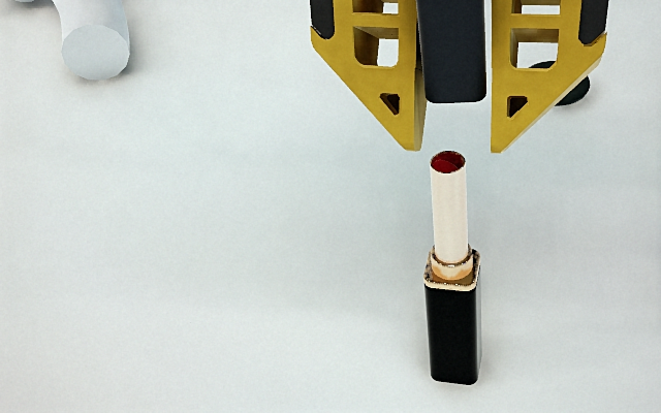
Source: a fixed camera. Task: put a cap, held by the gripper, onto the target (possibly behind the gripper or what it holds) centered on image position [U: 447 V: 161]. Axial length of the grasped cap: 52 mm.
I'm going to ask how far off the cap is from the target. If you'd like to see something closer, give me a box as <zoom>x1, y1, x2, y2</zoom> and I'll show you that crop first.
<zoom>300, 0, 590, 290</zoom>
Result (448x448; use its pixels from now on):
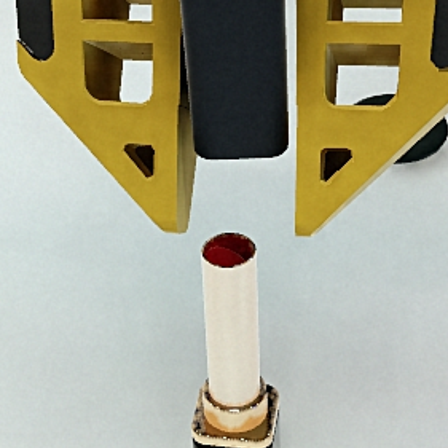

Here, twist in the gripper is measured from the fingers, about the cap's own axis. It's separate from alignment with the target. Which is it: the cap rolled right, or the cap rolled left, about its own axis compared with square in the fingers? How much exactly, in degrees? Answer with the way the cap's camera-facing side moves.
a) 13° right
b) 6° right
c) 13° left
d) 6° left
b

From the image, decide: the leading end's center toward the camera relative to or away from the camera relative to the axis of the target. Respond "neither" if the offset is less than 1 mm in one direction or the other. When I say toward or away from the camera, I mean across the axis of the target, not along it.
away

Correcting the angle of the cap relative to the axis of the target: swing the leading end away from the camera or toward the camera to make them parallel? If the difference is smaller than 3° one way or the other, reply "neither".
toward

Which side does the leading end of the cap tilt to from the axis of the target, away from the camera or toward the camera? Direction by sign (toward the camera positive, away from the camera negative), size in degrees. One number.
-10

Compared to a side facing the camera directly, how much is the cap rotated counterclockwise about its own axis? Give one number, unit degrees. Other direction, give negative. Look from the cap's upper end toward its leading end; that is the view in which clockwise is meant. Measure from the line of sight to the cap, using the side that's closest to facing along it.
-3
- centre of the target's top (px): [228, 249]
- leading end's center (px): [241, 124]
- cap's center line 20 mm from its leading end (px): [235, 30]
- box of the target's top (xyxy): [200, 231, 256, 268]
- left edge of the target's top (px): [200, 251]
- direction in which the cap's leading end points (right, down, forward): [0.14, 0.60, 0.79]
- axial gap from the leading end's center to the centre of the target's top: 23.4 mm
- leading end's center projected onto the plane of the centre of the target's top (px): [245, 237]
